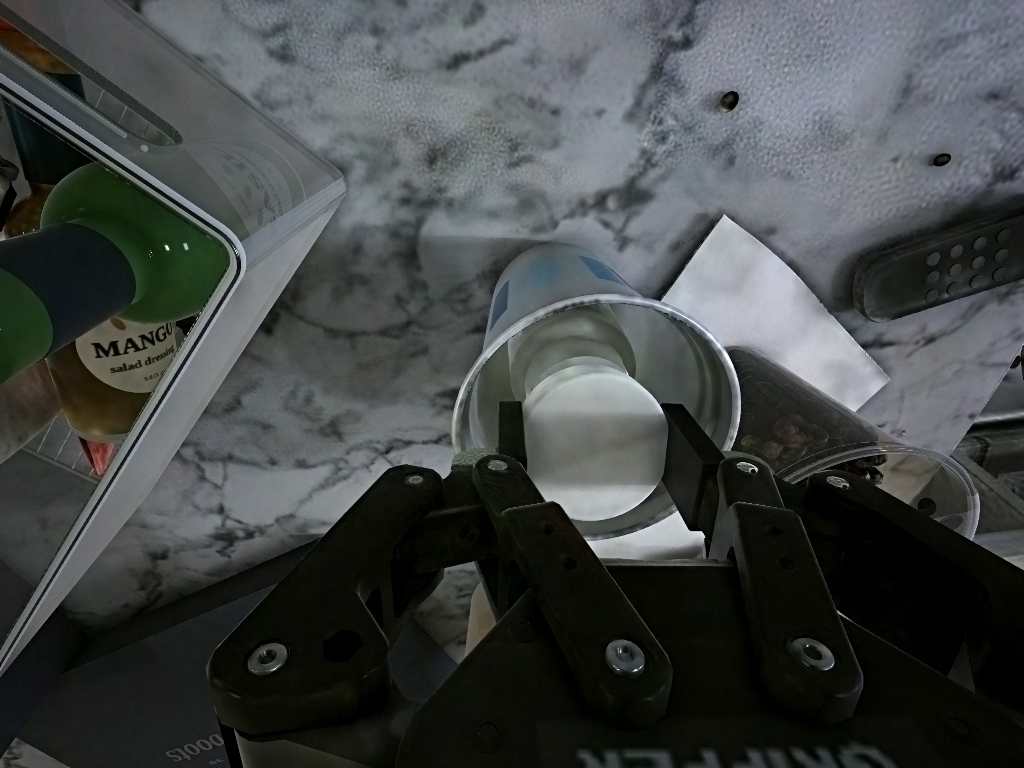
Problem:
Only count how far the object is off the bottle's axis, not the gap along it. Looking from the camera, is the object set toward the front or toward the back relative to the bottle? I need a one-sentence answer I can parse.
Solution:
It is set toward the front.

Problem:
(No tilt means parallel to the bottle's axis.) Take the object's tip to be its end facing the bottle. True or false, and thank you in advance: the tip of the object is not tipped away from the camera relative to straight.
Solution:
False

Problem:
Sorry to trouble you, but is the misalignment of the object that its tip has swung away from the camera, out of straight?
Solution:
Yes

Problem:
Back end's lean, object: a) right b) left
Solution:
a

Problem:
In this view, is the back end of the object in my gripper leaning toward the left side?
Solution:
No

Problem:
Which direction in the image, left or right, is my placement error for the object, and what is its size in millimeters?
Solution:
Left, 1.3 mm

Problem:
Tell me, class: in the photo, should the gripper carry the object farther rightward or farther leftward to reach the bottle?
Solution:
It should carry it farther rightward.
